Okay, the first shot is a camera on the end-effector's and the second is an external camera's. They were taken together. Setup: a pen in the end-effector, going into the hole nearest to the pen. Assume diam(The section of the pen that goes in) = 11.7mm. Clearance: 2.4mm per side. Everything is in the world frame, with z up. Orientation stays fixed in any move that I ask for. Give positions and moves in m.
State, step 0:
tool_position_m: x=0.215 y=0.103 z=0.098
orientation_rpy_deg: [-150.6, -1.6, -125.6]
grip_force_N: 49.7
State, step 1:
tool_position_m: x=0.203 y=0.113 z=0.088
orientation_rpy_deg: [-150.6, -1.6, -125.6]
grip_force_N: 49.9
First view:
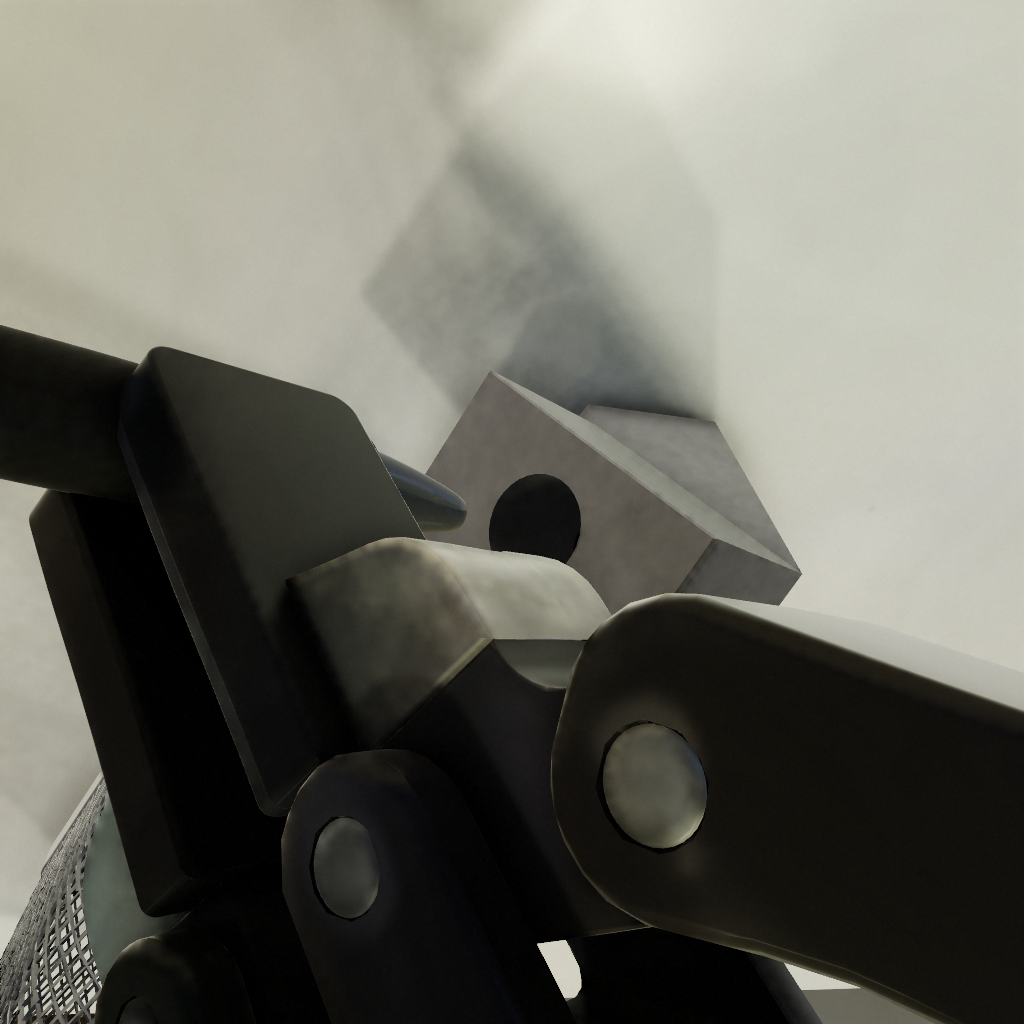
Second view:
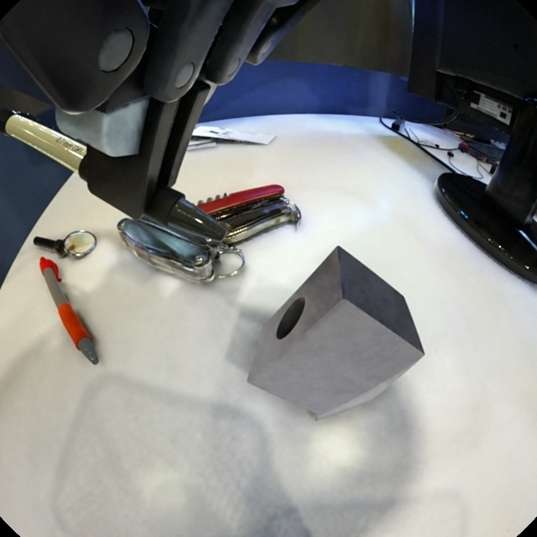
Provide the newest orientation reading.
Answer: [-150.6, -1.6, -125.6]
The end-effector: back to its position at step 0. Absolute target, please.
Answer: x=0.215 y=0.103 z=0.098
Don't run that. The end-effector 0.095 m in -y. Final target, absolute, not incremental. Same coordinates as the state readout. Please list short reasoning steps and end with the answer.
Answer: Now at x=0.203 y=0.113 z=0.088
Move by x=0.000 y=-0.095 z=0.000
x: 0.203 + 0.000 = 0.203
y: 0.113 - 0.095 = 0.018
z: 0.088 + 0.000 = 0.088
So: x=0.203 y=0.018 z=0.088
